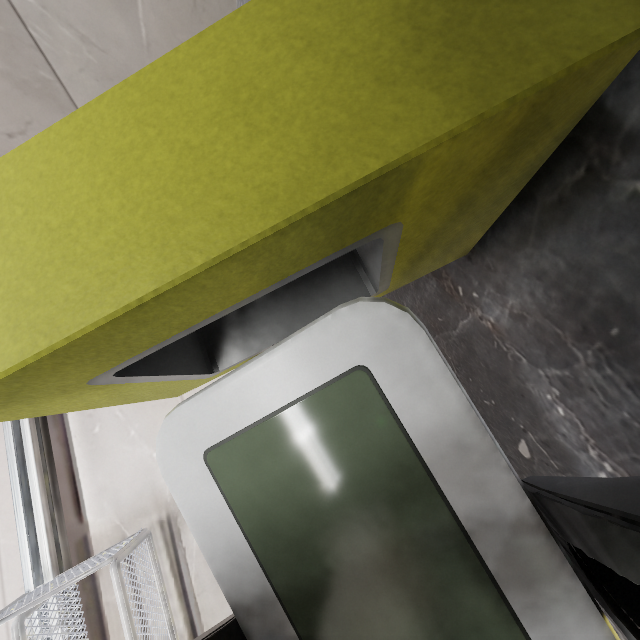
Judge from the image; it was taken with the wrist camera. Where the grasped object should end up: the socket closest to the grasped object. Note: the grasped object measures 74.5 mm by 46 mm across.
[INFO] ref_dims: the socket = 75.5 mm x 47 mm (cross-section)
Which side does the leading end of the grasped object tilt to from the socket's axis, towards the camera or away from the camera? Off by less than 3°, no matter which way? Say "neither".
Towards
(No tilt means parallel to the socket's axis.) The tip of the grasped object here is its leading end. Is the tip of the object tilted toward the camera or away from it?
toward
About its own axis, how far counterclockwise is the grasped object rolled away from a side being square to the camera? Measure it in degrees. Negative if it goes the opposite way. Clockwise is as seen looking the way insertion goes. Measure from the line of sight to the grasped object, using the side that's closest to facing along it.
20.1
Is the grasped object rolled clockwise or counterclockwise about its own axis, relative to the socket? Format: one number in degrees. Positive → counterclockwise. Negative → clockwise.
5.8
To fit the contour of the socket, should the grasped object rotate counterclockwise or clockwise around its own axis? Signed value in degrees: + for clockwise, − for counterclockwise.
5.8
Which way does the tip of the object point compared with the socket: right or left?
Left
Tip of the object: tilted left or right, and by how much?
Left by 7.2°
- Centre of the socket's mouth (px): (272, 325)
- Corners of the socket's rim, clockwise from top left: (104, 377), (384, 233), (378, 292), (213, 374)
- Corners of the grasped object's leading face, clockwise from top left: (154, 417), (362, 290), (365, 299), (239, 375)
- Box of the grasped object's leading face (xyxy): [154, 290, 365, 417]
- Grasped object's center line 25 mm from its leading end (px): (321, 417)
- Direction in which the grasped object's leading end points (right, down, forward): [-0.51, -0.86, 0.07]
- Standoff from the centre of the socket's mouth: 7.5 mm
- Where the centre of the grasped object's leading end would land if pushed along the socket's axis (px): (272, 325)
